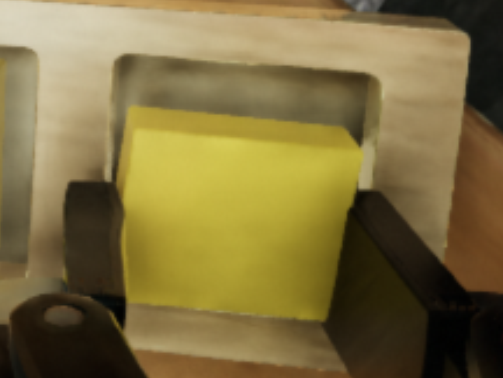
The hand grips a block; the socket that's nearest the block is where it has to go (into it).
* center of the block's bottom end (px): (221, 198)
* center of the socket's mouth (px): (235, 188)
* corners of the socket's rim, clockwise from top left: (113, 52), (383, 73), (357, 325), (96, 297)
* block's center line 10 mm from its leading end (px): (232, 226)
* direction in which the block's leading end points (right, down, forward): [0.00, -0.27, 0.96]
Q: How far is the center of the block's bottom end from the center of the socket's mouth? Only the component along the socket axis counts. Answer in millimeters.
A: Unclear when looking along the axis: about 0 to 19 mm. A look from the side would settle it.
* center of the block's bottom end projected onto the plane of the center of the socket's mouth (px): (220, 191)
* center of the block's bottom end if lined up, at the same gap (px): (236, 195)
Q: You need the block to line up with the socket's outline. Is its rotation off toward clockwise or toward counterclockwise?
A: It's off toward clockwise.
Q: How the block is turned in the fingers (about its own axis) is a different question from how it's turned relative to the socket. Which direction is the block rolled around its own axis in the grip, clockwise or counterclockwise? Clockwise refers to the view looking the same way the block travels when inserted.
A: clockwise
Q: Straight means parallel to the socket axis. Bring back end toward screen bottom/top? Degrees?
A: Toward screen top, 7.7°
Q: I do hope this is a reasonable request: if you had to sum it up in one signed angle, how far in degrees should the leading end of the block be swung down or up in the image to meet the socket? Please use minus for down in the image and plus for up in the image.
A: -7.7°
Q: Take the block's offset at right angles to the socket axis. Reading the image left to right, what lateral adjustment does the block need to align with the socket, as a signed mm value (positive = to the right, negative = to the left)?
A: +2.1 mm
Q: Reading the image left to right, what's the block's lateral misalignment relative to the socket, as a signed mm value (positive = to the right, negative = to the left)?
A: -2.1 mm
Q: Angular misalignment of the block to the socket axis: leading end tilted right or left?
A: left
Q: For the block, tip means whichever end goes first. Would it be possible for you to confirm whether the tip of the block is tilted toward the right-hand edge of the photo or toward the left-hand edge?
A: It is tilted toward the left-hand edge.
